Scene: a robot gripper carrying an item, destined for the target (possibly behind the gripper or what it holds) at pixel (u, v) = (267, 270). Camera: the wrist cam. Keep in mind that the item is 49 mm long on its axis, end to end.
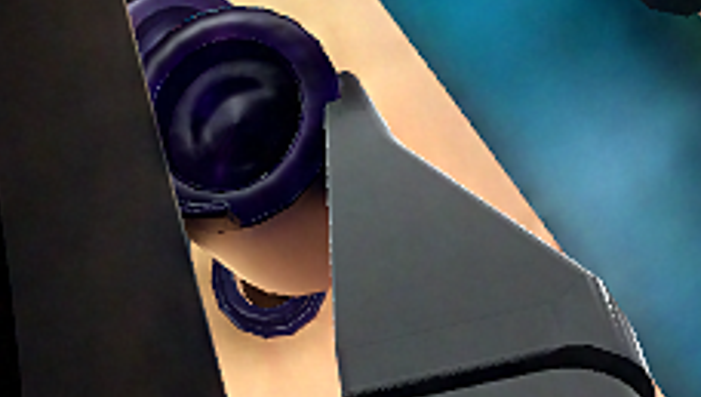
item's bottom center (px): (298, 198)
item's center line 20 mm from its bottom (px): (268, 162)
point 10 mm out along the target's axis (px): (263, 264)
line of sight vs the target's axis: 8°

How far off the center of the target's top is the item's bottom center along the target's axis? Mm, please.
Hard to tell from nearly end-on: probably 48 to 72 mm. A side view would help.
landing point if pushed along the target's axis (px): (314, 242)

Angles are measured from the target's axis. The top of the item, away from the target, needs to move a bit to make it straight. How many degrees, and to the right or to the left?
9° to the right

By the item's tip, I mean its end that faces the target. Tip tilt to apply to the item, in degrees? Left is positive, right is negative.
+9°

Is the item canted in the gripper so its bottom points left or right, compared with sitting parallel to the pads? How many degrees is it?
0°

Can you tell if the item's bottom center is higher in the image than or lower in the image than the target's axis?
higher

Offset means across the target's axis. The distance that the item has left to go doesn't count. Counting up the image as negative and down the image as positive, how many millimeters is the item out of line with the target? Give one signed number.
-5.4 mm

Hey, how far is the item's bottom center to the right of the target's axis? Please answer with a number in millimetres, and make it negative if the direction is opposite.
9.9

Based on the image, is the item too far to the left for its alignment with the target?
No

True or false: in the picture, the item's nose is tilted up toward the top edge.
False
